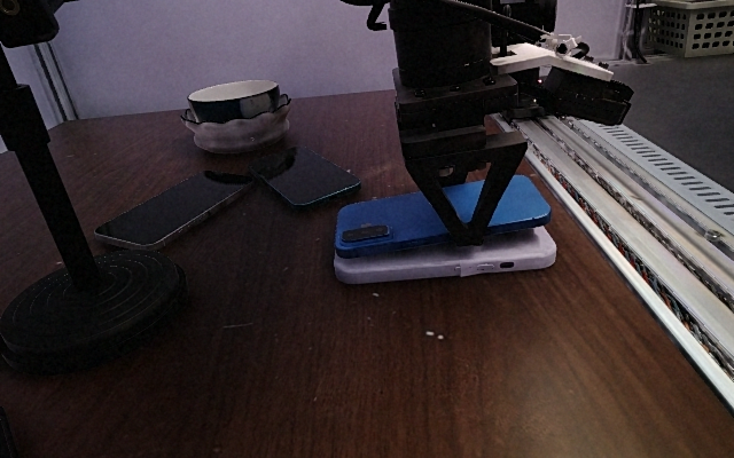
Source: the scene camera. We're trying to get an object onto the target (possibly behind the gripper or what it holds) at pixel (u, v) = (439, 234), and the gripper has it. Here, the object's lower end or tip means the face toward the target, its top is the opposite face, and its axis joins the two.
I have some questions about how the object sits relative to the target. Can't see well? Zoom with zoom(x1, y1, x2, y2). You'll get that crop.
zoom(170, 8, 620, 458)
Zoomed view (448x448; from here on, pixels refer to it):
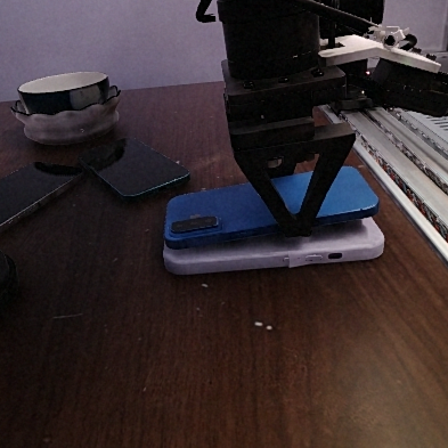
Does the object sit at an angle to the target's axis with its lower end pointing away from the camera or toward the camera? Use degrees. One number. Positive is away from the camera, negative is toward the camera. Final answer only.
1
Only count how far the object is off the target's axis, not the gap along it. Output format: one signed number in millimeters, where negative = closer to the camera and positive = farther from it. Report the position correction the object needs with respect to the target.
-5
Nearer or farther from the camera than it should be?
farther
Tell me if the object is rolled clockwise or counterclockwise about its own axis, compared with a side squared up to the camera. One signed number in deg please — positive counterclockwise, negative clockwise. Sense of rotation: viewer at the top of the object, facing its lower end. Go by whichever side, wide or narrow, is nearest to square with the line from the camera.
3
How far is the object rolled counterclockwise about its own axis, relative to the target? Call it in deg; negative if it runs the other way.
-1
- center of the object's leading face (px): (265, 209)
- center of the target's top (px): (267, 225)
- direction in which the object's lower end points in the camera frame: [0.20, 0.86, 0.47]
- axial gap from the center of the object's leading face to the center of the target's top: 10 mm
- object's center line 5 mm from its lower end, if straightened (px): (265, 203)
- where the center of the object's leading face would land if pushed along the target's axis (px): (266, 222)
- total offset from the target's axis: 5 mm
